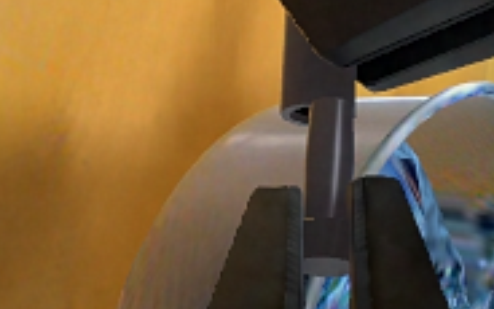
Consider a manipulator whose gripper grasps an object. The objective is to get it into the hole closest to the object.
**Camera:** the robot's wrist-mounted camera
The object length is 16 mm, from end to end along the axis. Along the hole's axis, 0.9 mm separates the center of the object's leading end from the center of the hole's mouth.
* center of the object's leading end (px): (332, 106)
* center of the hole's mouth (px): (318, 115)
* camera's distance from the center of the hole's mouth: 11.6 cm
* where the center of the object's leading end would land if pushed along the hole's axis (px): (332, 97)
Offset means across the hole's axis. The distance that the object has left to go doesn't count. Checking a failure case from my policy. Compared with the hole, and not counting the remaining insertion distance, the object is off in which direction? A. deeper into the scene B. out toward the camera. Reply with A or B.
B
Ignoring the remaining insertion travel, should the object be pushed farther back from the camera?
Yes.
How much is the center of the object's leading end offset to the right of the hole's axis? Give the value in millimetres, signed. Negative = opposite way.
1.5
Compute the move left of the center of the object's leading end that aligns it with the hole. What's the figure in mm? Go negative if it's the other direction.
1.5
